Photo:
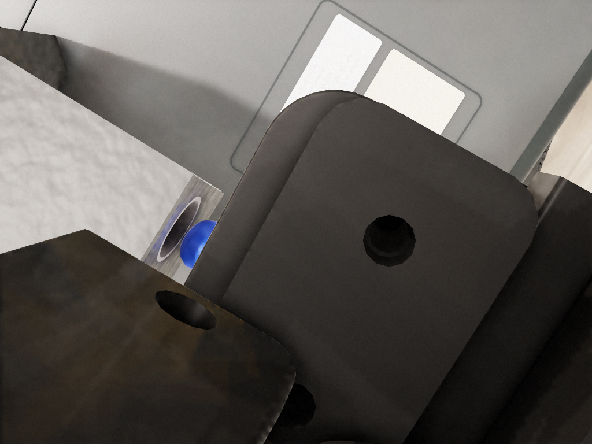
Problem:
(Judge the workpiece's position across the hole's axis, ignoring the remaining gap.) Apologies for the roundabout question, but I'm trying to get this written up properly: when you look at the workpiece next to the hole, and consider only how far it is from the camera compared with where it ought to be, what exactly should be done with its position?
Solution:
Move it closer to the camera

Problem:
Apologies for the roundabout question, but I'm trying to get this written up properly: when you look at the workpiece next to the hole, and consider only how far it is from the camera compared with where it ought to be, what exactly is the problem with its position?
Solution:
It's too far from the camera

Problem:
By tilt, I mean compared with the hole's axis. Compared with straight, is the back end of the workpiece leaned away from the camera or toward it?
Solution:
Toward the camera

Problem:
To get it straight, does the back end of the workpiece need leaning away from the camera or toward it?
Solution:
Away from the camera

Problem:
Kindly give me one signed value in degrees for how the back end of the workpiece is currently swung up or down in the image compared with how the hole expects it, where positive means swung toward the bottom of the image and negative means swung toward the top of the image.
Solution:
+4°

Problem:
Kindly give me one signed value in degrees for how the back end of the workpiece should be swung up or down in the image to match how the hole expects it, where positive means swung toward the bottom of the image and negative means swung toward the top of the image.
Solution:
-4°
